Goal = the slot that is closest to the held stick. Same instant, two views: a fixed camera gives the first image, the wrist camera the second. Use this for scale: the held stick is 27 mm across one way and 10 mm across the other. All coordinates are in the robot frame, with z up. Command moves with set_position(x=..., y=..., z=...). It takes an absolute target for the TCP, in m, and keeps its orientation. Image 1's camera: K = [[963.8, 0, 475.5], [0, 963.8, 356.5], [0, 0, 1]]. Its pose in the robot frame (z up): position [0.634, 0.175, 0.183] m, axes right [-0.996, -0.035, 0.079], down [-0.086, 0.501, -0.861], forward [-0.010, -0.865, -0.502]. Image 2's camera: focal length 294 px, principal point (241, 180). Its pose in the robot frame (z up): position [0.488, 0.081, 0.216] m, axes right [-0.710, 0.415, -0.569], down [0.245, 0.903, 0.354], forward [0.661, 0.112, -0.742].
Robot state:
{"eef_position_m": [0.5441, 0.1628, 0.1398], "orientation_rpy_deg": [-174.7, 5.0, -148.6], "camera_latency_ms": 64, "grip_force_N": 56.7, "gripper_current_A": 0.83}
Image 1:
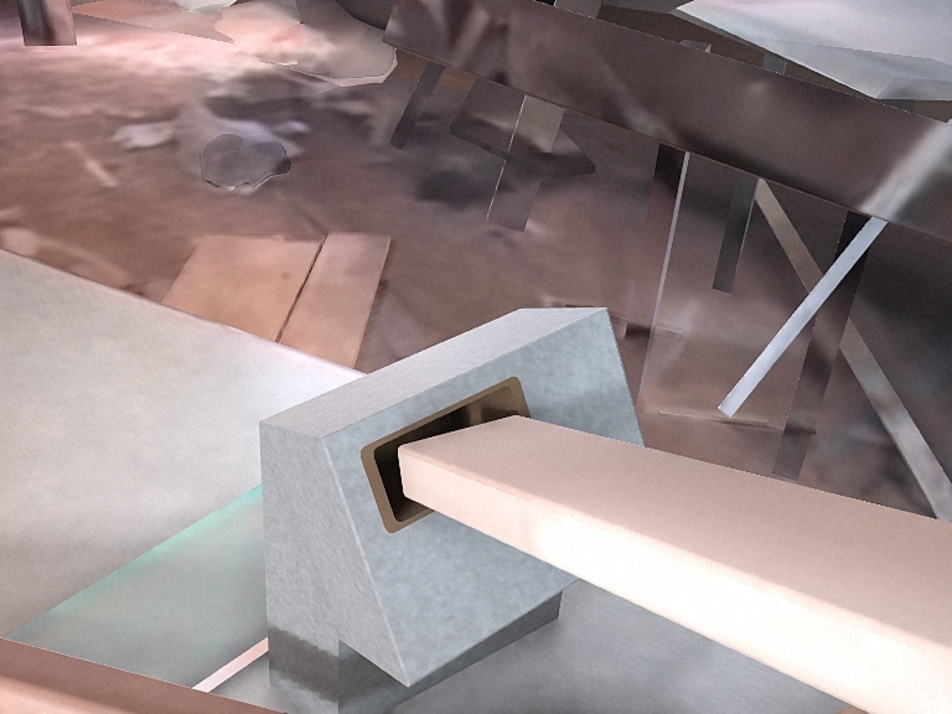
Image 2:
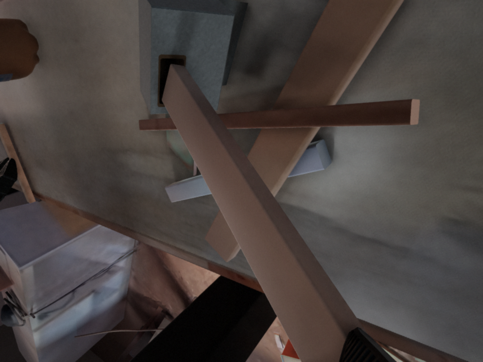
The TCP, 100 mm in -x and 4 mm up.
set_position(x=0.4441, y=0.1628, z=0.1438)
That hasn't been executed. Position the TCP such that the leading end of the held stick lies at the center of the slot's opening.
set_position(x=0.5458, y=0.1609, z=0.1390)
